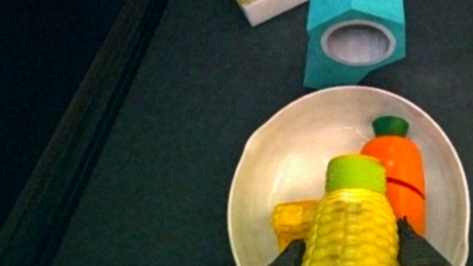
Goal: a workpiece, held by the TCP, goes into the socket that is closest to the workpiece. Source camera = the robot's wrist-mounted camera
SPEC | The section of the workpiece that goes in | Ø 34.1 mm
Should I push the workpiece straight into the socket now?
Not yet. Move the workpiece 0.2 cm to the far side. Then push it straight in.

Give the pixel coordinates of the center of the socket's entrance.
[358, 44]

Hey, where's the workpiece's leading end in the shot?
[356, 165]

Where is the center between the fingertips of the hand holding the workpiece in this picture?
[350, 239]

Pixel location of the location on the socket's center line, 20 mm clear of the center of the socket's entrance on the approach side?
[358, 75]

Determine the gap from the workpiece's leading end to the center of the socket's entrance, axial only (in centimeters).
6.8 cm

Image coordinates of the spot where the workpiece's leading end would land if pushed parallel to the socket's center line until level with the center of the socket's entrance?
[357, 41]

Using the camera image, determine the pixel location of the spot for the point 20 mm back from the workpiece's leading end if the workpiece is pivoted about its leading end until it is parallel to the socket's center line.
[355, 214]

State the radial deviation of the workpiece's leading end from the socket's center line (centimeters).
0.3 cm
